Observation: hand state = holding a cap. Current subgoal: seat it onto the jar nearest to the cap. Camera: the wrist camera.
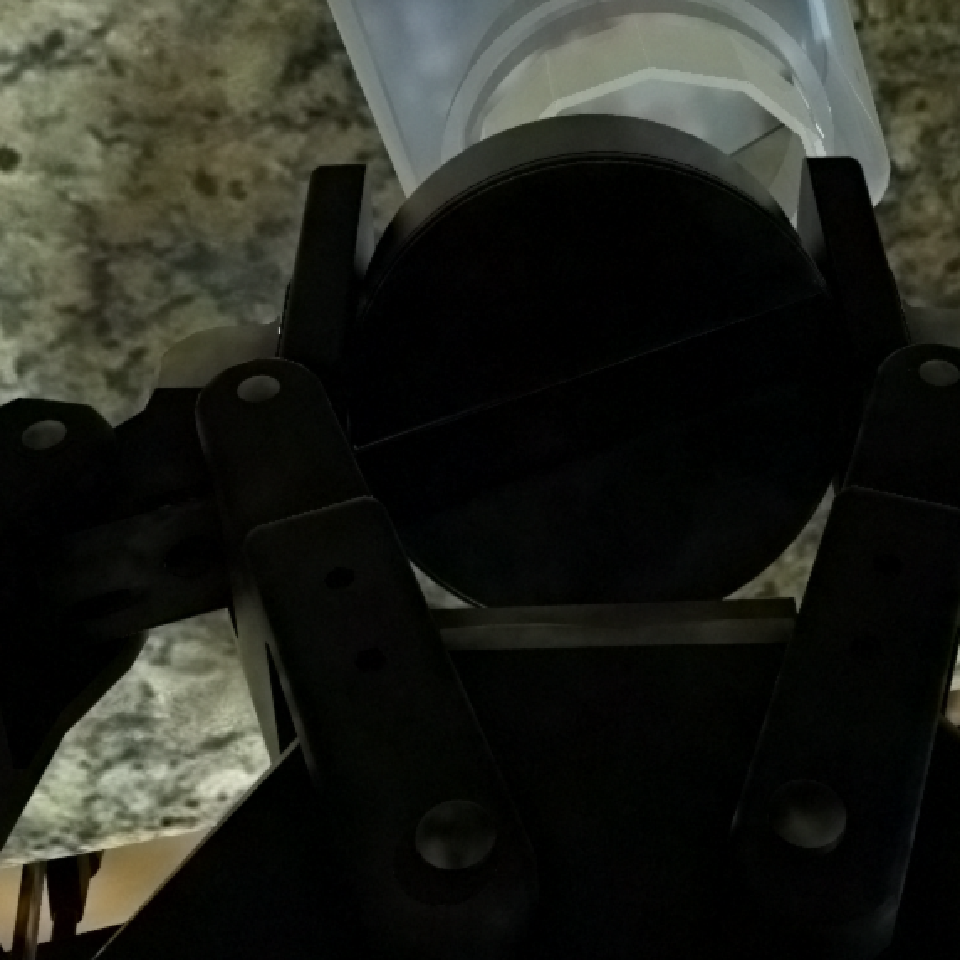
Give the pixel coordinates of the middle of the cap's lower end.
[589, 335]
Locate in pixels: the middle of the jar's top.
[661, 241]
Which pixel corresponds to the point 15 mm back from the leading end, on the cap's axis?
[597, 388]
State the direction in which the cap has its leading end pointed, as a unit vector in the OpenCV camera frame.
[-0.09, -0.23, 0.97]
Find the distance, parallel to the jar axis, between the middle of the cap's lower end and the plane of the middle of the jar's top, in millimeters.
18.6 mm
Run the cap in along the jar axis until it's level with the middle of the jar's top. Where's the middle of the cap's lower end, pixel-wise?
[576, 256]
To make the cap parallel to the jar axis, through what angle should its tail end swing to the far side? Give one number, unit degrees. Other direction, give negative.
10
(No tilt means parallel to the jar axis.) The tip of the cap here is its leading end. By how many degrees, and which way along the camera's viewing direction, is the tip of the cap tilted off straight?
10° away from the camera
